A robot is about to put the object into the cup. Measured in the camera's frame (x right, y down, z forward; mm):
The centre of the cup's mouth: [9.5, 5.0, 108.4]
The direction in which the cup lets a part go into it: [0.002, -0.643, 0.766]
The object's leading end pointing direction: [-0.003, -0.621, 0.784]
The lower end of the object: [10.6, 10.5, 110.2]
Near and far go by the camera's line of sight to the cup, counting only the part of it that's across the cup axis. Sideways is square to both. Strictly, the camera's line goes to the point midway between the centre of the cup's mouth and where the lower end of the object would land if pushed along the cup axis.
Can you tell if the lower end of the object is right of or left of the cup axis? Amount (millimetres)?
right, 0.3 mm

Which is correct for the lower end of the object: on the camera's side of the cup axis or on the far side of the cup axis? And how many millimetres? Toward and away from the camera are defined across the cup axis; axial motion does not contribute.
far side, 5.5 mm

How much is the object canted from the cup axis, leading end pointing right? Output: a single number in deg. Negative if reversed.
0

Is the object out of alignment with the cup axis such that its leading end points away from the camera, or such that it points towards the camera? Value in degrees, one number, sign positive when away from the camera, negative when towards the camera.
2
